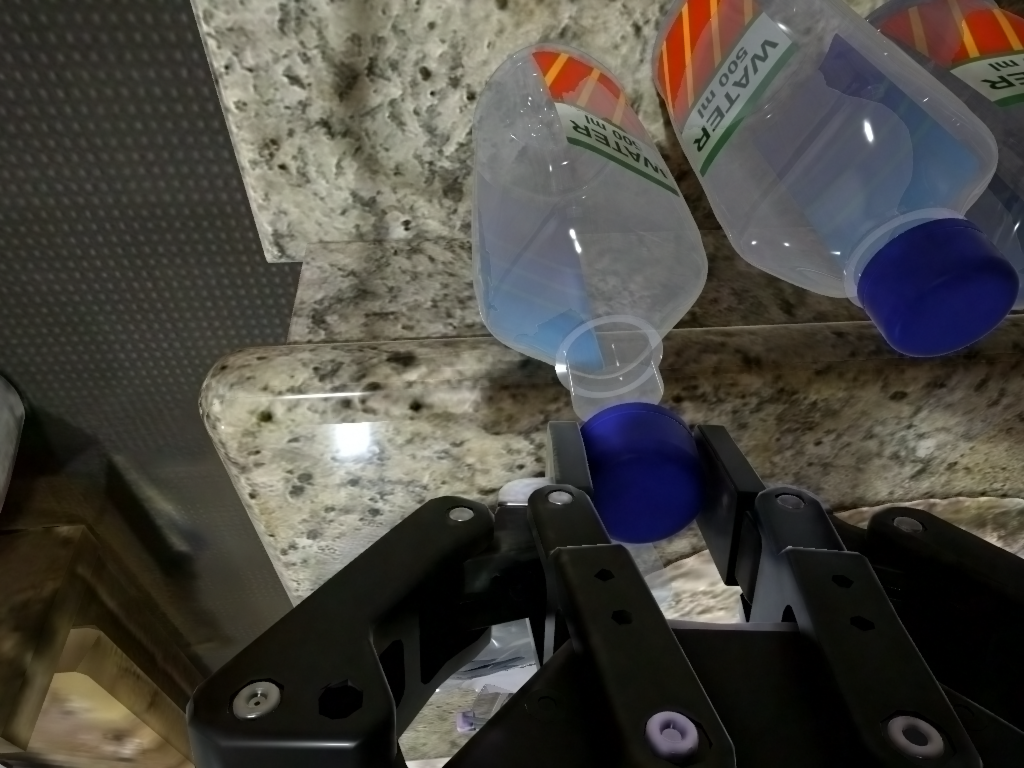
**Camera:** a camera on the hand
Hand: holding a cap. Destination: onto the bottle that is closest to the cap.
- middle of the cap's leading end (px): (631, 453)
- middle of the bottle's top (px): (617, 396)
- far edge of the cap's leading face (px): (643, 499)
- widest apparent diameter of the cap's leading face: 125 px
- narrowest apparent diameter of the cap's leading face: 98 px
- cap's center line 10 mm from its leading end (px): (637, 477)
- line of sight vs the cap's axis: 37°
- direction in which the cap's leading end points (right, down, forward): [0.02, -0.50, 0.86]
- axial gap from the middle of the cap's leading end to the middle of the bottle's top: 19.3 mm
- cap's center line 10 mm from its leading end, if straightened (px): (640, 486)
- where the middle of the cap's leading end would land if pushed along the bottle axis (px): (617, 396)
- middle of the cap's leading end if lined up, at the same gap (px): (632, 453)

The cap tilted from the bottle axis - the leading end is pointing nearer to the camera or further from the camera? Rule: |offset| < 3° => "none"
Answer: further

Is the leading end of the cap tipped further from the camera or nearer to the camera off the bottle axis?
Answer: further

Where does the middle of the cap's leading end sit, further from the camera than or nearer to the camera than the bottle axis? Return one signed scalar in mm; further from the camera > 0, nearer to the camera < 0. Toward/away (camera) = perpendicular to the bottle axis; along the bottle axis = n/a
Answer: -0.1

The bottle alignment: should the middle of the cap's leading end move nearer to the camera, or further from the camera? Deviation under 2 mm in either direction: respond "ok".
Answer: ok

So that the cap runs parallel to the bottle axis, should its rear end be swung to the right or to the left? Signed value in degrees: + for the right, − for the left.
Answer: 1

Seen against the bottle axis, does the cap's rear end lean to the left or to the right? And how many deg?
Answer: 1° left

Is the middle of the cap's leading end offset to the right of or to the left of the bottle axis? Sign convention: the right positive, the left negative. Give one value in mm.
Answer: -0.1
